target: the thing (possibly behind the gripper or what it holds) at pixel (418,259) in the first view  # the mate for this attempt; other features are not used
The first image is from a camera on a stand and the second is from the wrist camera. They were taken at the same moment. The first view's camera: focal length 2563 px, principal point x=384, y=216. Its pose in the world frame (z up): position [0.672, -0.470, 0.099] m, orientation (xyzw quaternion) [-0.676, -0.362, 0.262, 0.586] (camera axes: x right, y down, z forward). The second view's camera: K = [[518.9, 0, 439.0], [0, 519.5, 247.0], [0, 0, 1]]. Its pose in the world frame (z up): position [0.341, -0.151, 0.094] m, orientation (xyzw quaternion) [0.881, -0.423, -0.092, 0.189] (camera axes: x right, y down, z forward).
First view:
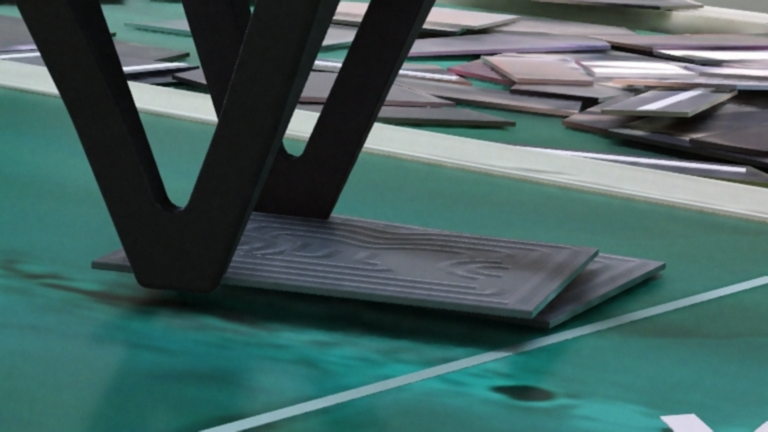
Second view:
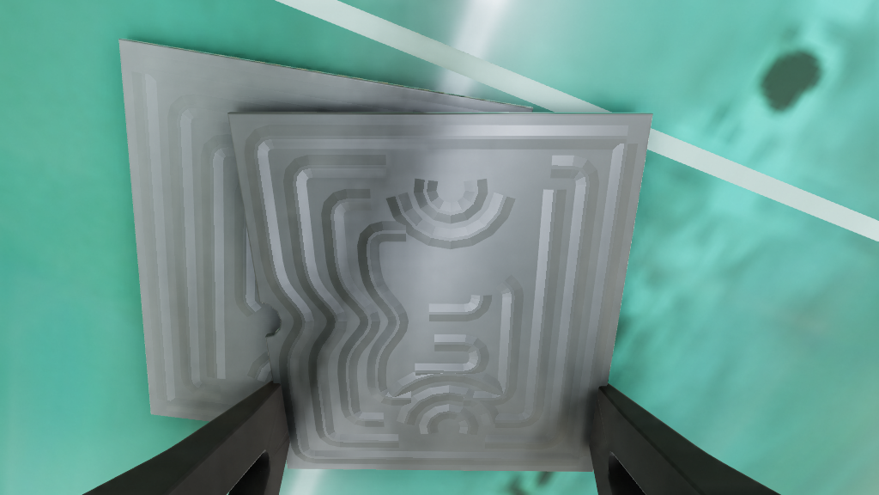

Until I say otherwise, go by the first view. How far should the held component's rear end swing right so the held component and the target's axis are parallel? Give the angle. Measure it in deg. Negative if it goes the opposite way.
0
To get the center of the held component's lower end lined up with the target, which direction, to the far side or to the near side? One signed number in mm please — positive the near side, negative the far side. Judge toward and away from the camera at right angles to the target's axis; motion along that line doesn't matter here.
-22.5
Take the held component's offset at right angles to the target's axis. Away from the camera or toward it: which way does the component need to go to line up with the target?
away
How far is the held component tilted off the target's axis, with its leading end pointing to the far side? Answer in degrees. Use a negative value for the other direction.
-1
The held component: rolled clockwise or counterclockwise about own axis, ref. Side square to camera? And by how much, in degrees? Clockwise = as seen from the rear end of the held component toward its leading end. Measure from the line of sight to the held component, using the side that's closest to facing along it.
clockwise, 14°
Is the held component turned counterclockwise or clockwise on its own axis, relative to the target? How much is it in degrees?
counterclockwise, 9°
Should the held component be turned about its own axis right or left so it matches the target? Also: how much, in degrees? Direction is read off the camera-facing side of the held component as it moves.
left, 9°
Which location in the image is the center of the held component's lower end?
x=357, y=263
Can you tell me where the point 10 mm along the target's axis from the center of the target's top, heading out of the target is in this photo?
x=422, y=209
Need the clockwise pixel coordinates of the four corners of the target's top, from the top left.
x=151, y=257, x=308, y=208, x=668, y=261, x=551, y=320
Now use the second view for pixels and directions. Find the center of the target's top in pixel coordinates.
x=315, y=282
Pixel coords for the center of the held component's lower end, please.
x=439, y=316
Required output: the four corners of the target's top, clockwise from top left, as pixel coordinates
x=114, y=35, x=536, y=106, x=455, y=454, x=148, y=416
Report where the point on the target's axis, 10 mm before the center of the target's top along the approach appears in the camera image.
x=303, y=308
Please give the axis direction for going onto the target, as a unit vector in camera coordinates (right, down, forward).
[0.00, -0.41, 0.91]
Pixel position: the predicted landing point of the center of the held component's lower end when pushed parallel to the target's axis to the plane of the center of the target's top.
x=439, y=309
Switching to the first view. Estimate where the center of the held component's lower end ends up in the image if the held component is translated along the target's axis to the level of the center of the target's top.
x=356, y=277
